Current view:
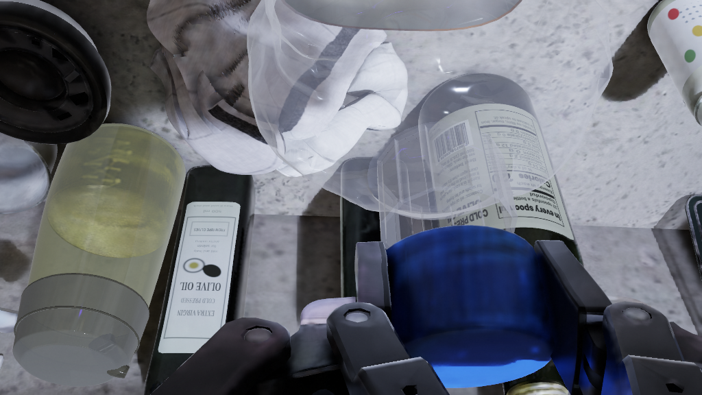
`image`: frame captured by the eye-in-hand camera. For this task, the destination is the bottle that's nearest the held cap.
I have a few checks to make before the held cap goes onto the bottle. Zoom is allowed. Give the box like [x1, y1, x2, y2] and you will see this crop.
[310, 105, 600, 395]
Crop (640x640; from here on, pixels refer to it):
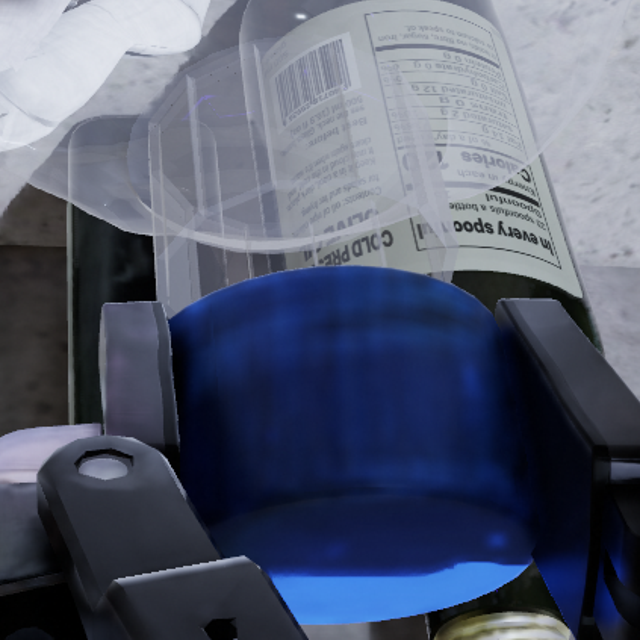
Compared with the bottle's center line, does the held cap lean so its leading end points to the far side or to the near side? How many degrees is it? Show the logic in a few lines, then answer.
Leading end at (319, 352)
20 mm back along its center line: (337, 512)
If it were straight, that would be at (341, 502)
The difference has a component of 10.0 px to the far side
At about 4.41 px/mm, that's 10.0 / 4.41 = 2.3 mm
Its rear end leans asin(2.3 / 20) = 7° that way, so its leading end points to the near side
Answer: near side, 7 deg
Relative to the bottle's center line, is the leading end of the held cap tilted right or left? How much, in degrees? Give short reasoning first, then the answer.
Leading end at (319, 352)
20 mm back along its center line: (337, 512)
If it were straight, that would be at (341, 502)
The difference has a component of 5.0 px left
At about 9.14 px/mm, that's 5.0 / 9.14 = 0.5 mm
Its rear end leans asin(0.5 / 20) = 1° that way, so its leading end points right
Answer: right, 1 deg
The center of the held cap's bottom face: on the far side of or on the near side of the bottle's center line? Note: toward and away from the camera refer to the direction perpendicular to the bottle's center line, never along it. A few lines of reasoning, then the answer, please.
Leading end at (319, 352), bottle at (304, 277)
Gap along the axis ≈ 7.4 mm
Pushed straight on, it lands at (312, 303)
Its miss has a component of 26.7 px to the far side
Scale that way ≈ 4.96 px/mm
Offset = 26.7 / 4.96 = 5.4 mm
Answer: far side
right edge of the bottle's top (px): (460, 256)
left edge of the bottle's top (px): (154, 298)
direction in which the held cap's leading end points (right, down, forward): [-0.01, -0.83, 0.56]
